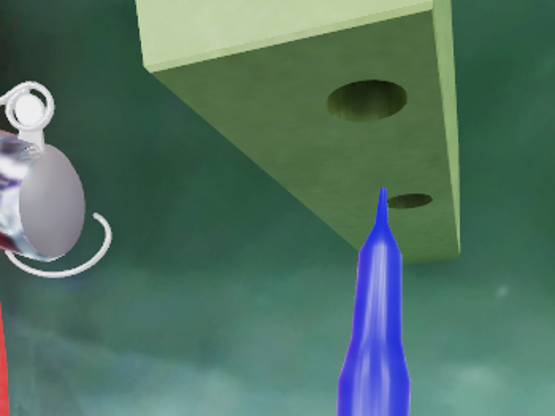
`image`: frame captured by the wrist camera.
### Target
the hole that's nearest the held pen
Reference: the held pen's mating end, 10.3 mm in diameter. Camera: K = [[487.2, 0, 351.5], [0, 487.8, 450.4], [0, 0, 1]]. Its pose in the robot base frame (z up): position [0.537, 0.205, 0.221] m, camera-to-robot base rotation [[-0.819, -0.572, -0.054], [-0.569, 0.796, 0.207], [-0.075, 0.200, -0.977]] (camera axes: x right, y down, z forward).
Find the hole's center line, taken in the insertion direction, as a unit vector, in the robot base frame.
[0.62, -0.79, 0.00]

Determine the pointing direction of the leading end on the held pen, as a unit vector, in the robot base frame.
[0.54, -0.83, -0.16]

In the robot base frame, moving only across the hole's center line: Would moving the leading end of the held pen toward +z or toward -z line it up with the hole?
-z

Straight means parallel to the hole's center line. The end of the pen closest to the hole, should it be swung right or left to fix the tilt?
It should be swung left.

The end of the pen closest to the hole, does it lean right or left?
It leans right.

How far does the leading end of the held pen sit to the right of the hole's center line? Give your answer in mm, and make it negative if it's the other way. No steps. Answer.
2

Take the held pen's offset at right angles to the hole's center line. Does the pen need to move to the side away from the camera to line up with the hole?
Yes

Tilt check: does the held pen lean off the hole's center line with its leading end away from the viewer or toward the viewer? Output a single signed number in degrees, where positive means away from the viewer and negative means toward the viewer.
9.2

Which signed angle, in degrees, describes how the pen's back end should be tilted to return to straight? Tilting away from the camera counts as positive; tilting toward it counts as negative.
+9.2°
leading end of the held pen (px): [383, 189]
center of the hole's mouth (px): [366, 102]
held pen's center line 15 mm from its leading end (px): [378, 297]
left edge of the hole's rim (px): [325, 106]
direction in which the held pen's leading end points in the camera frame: [0.05, -1.00, -0.04]

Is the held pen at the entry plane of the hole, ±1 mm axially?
no
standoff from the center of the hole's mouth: 13 mm
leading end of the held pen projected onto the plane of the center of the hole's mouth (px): [378, 82]
